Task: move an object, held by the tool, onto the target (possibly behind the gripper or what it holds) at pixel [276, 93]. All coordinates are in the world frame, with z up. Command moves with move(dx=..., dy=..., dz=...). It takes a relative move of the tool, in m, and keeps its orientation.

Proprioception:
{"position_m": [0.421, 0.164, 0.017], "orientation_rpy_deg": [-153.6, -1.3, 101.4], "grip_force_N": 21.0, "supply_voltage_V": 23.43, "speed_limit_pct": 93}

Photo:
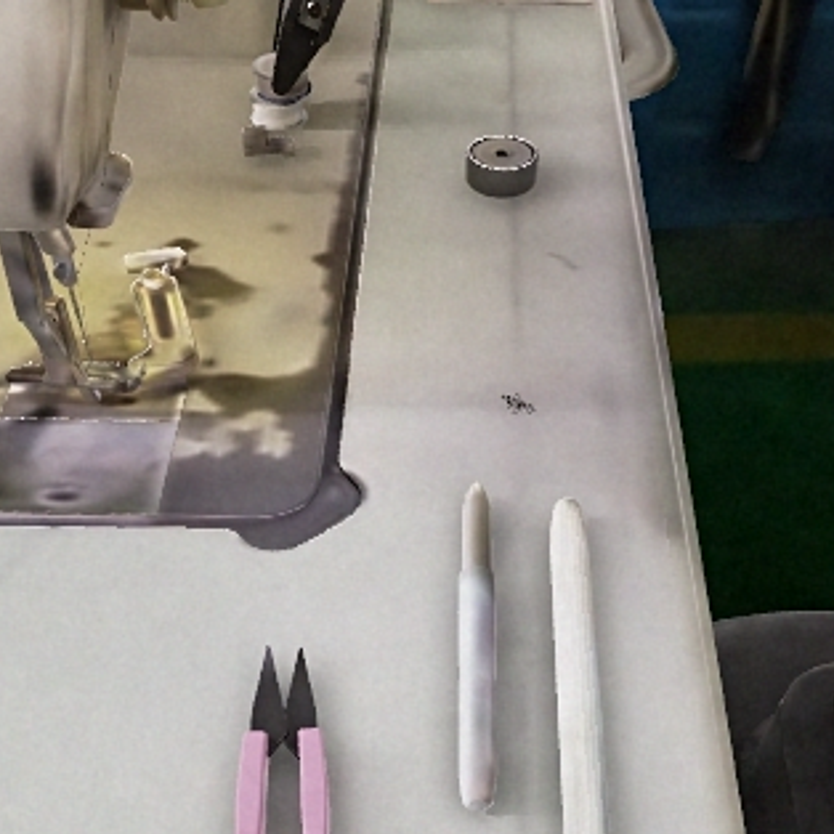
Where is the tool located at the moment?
[0.421, 0.164, 0.017]
